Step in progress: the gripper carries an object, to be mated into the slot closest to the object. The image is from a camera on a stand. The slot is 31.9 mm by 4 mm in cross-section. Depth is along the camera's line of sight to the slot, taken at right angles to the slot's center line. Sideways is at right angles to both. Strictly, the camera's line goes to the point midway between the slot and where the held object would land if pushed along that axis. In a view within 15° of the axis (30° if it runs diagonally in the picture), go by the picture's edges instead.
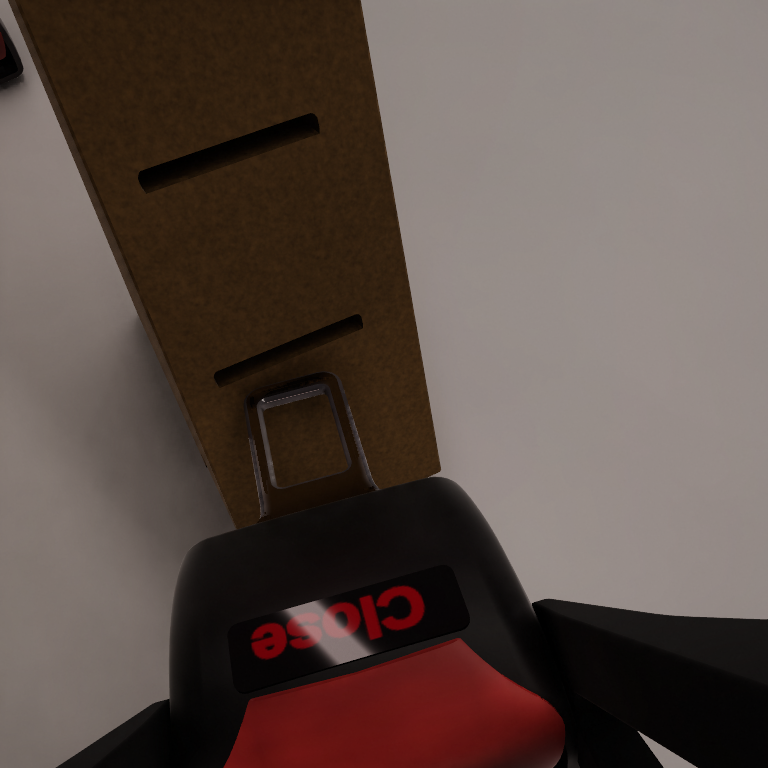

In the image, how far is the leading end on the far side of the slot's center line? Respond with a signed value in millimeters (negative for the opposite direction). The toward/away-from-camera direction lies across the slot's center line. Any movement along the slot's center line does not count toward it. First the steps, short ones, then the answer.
Leading end at (290, 383), slot at (290, 349)
Gap along the axis ≈ 1.5 mm
Pushed straight in, it lands at (287, 379)
Its miss has a component of 22.6 px further from the camera
Scale that way ≈ 3.98 px/mm
Offset = 22.6 / 3.98 = 5.7 mm
Answer: 5.7

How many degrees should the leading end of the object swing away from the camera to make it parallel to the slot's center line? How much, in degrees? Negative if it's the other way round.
0

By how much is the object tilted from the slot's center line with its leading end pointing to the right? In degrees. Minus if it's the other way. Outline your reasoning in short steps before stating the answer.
Leading end at (290, 383)
50 mm back along its center line: (338, 584)
If it were straight, that would be at (400, 547)
The difference has a component of 71.8 px to the left
At about 6.43 px/mm, that's 71.8 / 6.43 = 11.2 mm
Its rear end leans asin(11.2 / 50) = 13° that way, so its leading end points to the right
Answer: 13

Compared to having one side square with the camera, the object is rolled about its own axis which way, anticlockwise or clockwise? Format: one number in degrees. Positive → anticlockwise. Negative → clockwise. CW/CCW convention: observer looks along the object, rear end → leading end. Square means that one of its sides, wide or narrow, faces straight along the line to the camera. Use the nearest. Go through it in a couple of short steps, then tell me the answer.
Across its leading end, its midline runs from (246, 394) to (332, 371)
Square to the camera, that would run from (246, 393) to (333, 372)
So it's rolled about 1° anticlockwise
Answer: 1

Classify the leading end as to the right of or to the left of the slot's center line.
left

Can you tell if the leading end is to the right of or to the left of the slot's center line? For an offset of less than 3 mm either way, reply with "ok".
left
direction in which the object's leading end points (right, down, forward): [-0.24, -0.63, 0.74]
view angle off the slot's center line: 36°
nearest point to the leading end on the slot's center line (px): (292, 353)
